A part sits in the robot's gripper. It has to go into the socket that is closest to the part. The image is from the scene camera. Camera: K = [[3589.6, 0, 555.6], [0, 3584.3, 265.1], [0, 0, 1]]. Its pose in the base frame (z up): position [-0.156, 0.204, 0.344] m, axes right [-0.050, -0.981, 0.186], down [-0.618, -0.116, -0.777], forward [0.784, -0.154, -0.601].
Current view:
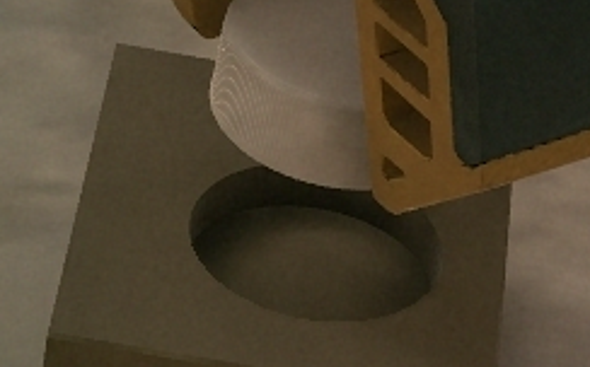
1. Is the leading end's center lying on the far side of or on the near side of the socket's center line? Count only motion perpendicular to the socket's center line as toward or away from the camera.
far side

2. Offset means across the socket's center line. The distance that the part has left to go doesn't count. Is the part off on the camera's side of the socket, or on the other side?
the other side

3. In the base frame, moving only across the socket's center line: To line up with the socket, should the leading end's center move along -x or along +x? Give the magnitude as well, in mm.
-x, 5 mm
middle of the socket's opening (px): (316, 240)
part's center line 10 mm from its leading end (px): (347, 54)

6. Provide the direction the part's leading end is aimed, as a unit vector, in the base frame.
[0.01, 0.01, -1.00]
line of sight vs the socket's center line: 53°
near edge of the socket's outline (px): (302, 318)
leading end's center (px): (335, 111)
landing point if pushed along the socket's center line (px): (315, 220)
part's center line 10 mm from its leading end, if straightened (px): (346, 54)

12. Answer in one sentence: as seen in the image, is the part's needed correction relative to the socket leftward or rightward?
Its needed correction is rightward.

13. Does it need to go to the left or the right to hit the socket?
right
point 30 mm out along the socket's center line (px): (348, 71)

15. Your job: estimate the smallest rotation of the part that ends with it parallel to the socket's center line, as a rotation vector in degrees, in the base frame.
[-1, 1, 0]
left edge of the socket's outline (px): (190, 216)
